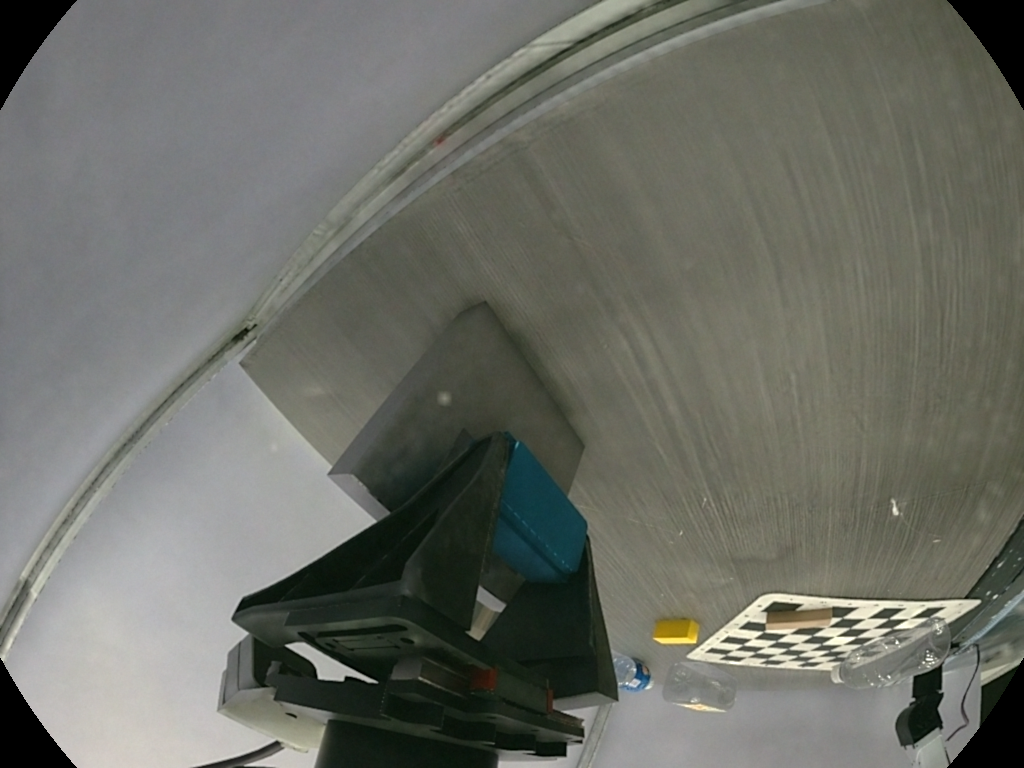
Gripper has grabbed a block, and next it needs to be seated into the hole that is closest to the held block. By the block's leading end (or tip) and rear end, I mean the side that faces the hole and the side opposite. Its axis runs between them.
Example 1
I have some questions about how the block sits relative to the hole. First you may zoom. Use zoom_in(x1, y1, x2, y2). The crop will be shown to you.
zoom_in(320, 390, 600, 670)
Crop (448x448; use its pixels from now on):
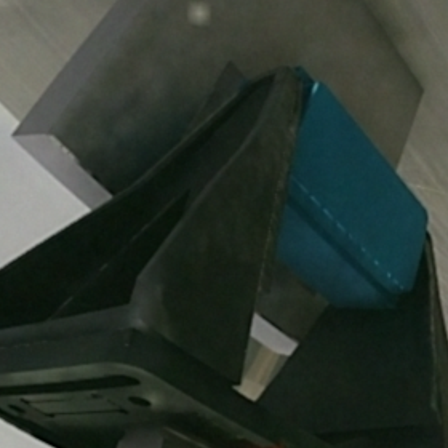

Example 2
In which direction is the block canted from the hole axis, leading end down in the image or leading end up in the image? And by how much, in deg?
5° down

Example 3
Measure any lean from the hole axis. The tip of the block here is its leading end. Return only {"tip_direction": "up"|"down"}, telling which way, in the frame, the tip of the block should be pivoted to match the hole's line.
{"tip_direction": "up"}

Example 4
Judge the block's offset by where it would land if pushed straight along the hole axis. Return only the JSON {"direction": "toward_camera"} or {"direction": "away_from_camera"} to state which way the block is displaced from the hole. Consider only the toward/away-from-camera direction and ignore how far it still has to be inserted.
{"direction": "toward_camera"}

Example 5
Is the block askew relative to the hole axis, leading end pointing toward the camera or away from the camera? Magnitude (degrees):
2° toward

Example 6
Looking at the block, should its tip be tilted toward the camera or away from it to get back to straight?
away
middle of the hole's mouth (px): (273, 186)
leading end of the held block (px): (292, 203)
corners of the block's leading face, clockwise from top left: (242, 79), (367, 218), (338, 310), (191, 179)
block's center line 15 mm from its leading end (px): (338, 198)
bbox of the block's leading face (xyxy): [191, 79, 367, 310]
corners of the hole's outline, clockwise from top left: (229, 58), (354, 201), (314, 297), (165, 163)
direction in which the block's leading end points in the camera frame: [-0.78, 0.28, 0.56]
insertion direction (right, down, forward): [-0.76, 0.20, 0.62]
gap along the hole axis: 10 mm
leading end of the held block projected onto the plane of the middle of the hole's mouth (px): (265, 202)
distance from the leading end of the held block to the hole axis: 6 mm
